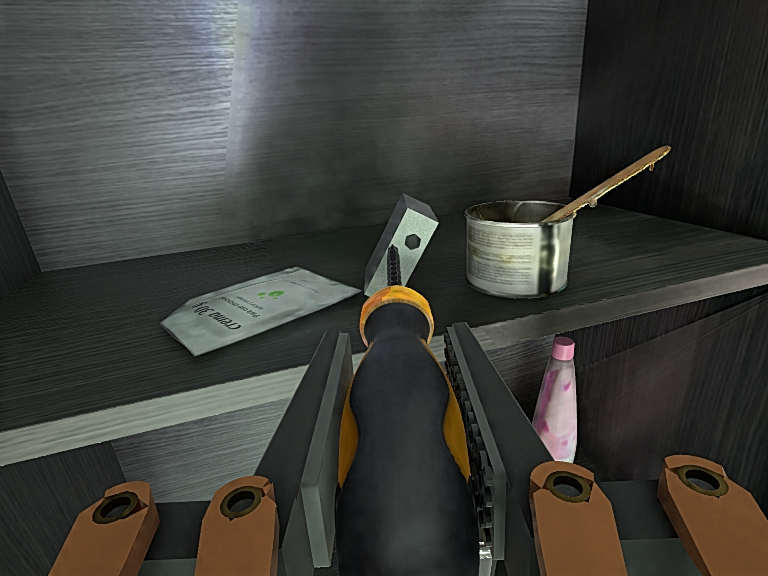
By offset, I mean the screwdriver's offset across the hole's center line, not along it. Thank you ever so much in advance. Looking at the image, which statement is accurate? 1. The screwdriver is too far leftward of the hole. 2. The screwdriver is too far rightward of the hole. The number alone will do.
1
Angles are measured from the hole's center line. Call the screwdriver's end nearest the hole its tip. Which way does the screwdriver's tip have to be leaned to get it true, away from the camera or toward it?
Away
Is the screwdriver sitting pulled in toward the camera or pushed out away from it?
Pulled in toward the camera, 8.2 mm.
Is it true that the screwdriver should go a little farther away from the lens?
Yes
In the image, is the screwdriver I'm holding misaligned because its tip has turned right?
Yes
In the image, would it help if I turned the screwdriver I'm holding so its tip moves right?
No
